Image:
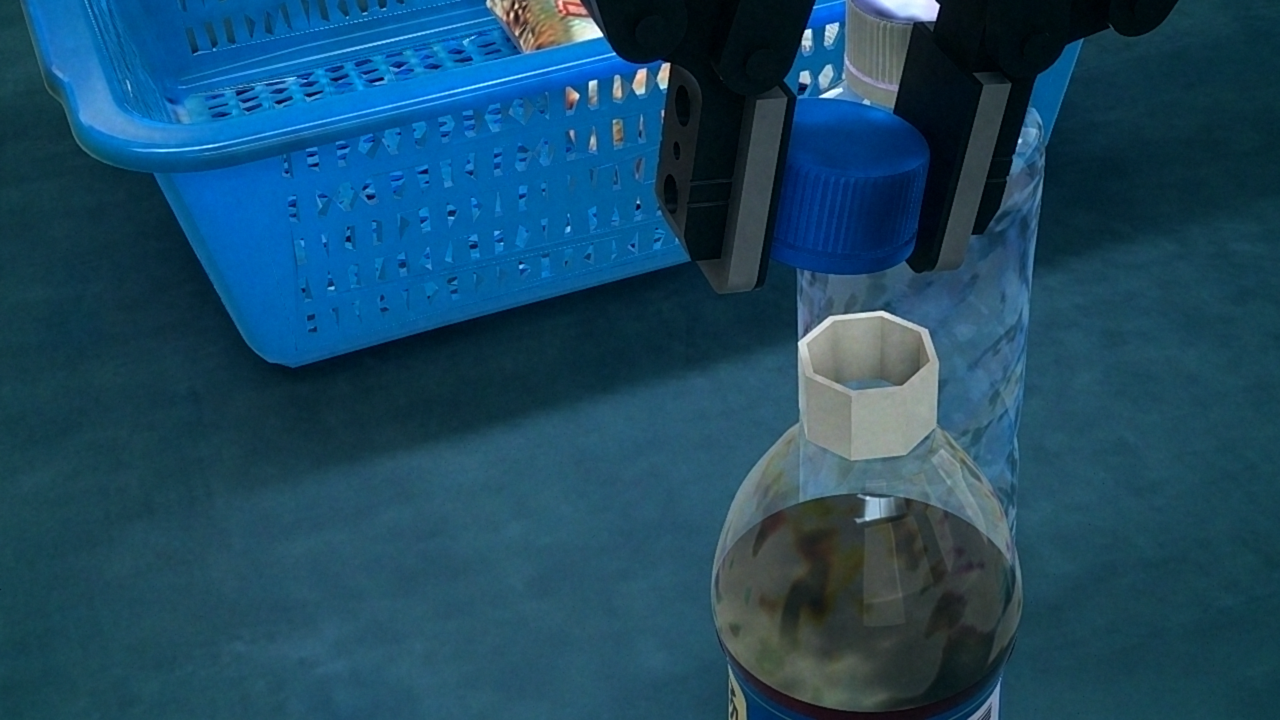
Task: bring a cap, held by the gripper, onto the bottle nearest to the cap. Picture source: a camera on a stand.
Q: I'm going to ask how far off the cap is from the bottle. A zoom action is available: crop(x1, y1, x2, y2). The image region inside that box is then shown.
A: crop(540, 100, 980, 540)
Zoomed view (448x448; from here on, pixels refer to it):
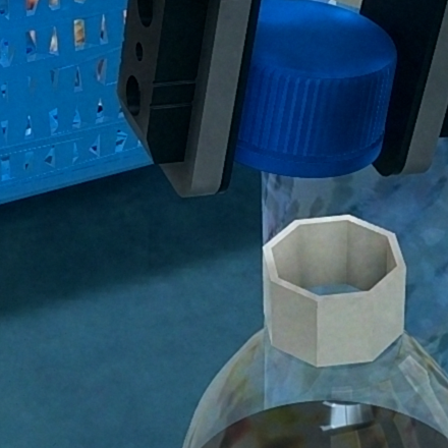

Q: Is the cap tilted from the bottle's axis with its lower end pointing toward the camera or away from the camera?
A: toward

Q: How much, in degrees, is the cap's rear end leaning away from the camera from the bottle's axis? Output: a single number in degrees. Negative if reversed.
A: 6.2

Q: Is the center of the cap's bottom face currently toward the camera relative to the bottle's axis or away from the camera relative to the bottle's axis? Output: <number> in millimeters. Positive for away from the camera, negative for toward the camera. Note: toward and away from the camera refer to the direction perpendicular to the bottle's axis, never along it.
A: -3.9

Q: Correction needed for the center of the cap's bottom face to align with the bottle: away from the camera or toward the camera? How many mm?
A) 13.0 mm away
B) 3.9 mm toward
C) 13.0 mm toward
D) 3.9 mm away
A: D

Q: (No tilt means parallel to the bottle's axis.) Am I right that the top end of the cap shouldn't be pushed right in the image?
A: Yes

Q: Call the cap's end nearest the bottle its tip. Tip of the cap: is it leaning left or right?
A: Left.
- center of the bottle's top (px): (333, 257)
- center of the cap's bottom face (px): (288, 132)
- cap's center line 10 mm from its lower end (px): (298, 78)
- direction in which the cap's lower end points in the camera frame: [-0.11, 0.84, 0.53]
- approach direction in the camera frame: [0.06, 0.79, 0.61]
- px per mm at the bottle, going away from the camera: 3.5
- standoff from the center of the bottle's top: 28.8 mm
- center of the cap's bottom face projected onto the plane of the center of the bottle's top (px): (289, 270)
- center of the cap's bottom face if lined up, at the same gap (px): (334, 118)
